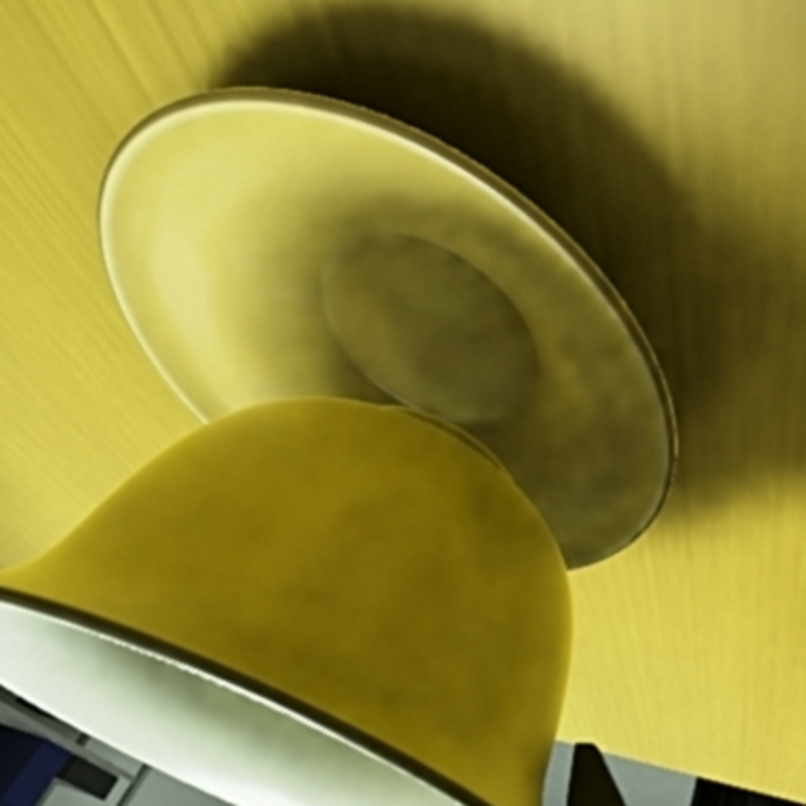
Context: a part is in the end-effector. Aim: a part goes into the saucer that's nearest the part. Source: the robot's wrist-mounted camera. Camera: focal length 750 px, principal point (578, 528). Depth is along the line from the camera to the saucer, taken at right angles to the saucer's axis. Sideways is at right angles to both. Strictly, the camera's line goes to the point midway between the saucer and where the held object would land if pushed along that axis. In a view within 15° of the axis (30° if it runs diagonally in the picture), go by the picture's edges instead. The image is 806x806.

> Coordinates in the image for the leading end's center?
(431, 473)

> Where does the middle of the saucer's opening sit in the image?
(386, 404)

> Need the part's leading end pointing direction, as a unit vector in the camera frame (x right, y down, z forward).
[0.31, -0.79, 0.53]

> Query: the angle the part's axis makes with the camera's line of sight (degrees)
59°

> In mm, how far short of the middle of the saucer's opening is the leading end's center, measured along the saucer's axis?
1 mm

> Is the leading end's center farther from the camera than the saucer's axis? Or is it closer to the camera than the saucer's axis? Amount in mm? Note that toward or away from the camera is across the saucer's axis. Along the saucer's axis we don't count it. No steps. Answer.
Farther, 10 mm
